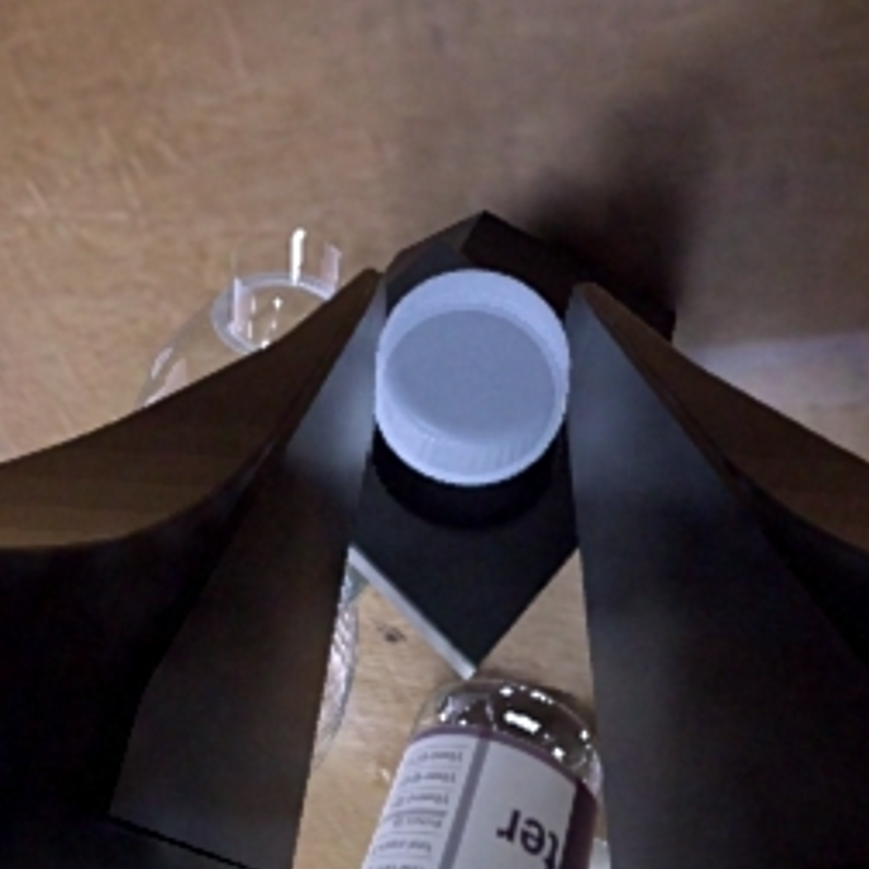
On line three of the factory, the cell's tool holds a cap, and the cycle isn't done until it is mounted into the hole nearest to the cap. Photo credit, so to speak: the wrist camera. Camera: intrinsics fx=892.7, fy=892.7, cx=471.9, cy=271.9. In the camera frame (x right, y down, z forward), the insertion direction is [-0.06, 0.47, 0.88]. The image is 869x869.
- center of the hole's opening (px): (466,433)
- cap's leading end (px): (468,388)
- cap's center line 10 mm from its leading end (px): (473,362)
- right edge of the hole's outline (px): (560,450)
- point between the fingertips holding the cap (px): (468,295)
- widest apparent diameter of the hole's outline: 192 px
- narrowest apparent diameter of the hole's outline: 185 px
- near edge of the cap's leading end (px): (451,483)
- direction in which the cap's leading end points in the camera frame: [-0.07, 0.46, 0.88]
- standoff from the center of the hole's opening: 13 mm
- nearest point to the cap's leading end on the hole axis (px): (471,405)
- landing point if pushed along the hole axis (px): (463,417)

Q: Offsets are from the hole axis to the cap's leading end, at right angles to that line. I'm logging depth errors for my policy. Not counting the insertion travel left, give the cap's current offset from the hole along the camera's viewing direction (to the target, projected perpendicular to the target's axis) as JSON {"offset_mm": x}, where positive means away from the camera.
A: {"offset_mm": 2}

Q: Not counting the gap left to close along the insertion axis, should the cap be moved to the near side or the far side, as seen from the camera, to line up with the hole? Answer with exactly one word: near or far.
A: near

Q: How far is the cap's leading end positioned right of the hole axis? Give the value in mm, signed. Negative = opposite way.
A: -1

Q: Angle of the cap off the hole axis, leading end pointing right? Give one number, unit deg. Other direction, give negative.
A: -0.3
